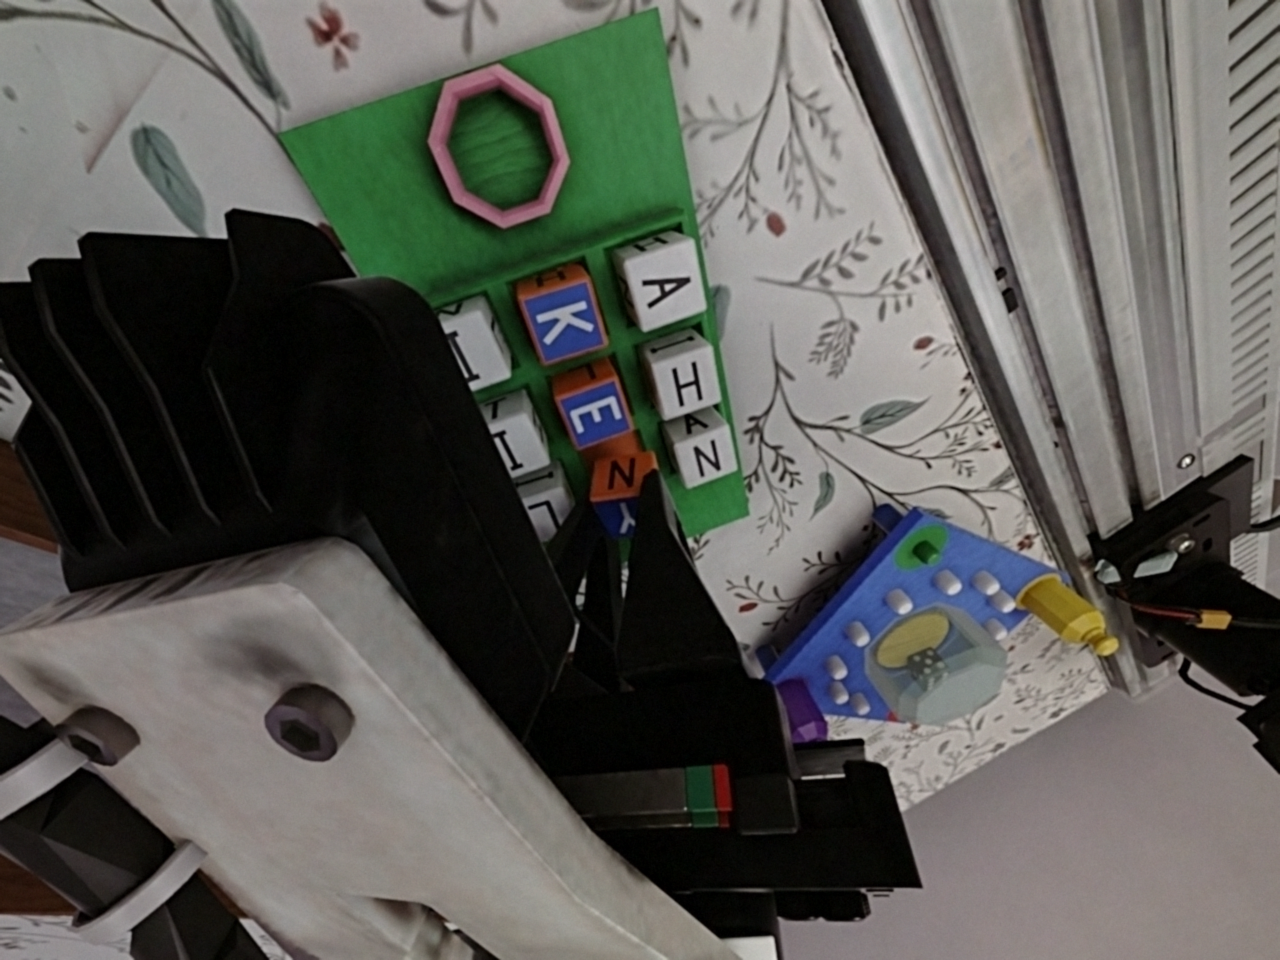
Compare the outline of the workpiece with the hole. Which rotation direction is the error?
Clockwise

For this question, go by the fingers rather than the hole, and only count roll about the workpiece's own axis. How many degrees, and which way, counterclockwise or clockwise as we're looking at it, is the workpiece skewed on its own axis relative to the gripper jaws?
8 degrees clockwise

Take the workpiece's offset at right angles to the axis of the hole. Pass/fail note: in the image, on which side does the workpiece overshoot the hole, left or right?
Right

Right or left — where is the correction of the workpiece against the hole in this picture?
Left

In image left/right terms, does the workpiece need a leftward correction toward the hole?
Yes

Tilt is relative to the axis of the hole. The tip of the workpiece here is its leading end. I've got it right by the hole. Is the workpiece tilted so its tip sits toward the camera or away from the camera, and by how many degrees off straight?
Tip toward the camera, 5°

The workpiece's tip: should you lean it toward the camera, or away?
away

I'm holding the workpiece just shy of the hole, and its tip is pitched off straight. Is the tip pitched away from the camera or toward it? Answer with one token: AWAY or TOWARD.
TOWARD

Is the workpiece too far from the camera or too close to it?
Too close to the camera, by 3.0 mm.

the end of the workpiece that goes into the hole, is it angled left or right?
right
